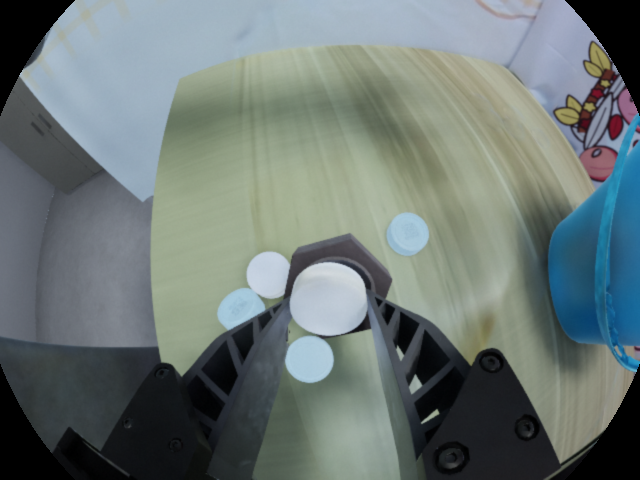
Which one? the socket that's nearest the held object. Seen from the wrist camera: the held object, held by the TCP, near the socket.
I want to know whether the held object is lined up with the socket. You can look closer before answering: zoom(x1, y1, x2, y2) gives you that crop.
zoom(230, 210, 380, 360)
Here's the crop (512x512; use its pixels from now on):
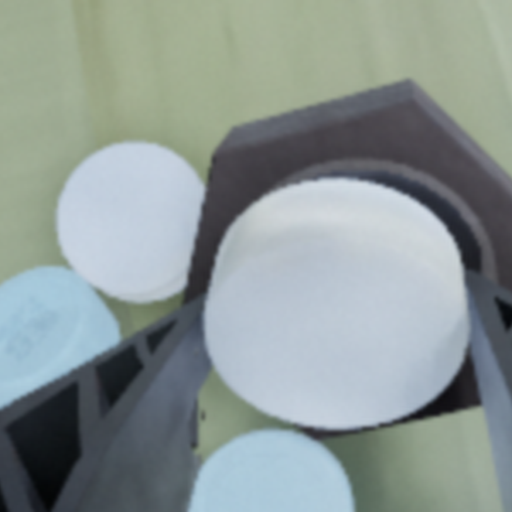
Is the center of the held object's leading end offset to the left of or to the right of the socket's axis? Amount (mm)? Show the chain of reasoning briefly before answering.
Leading end at (338, 282), socket at (360, 289)
Gap along the axis ≈ 5.0 mm
Pushed straight in, it lands at (340, 266)
Its miss has a component of 22.3 px to the left
Scale that way ≈ 7.28 px/mm
Offset = 22.3 / 7.28 = 3.1 mm
Answer: 3.1 mm left
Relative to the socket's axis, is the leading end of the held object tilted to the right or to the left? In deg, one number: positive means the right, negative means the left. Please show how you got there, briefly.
Leading end at (338, 282)
10 mm back along its center line: (336, 333)
If it were straight, that would be at (332, 317)
The difference has a component of 5.0 px to the right
At about 8.32 px/mm, that's 5.0 / 8.32 = 0.6 mm
Its back end leans asin(0.6 / 10) = 3° that way, so its leading end points to the left
Answer: -3
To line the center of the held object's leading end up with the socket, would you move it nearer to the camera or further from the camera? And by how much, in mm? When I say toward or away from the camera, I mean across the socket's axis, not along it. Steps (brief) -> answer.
Leading end at (338, 282), socket at (360, 289)
Gap along the axis ≈ 5.0 mm
Pushed straight in, it lands at (340, 266)
Its miss has a component of 20.8 px nearer to the camera
Scale that way ≈ 6.55 px/mm
Offset = 20.8 / 6.55 = 3.2 mm
Answer: 3.2 mm further
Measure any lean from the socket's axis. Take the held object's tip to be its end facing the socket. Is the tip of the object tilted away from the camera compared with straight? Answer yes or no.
no
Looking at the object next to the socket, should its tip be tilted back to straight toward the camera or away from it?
Its tip should be tilted back away from the camera.
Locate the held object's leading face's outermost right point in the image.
(460, 290)
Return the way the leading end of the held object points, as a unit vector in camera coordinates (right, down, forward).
[0.06, -0.45, 0.89]
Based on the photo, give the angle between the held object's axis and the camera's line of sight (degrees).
39
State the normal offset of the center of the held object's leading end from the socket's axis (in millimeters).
4.4
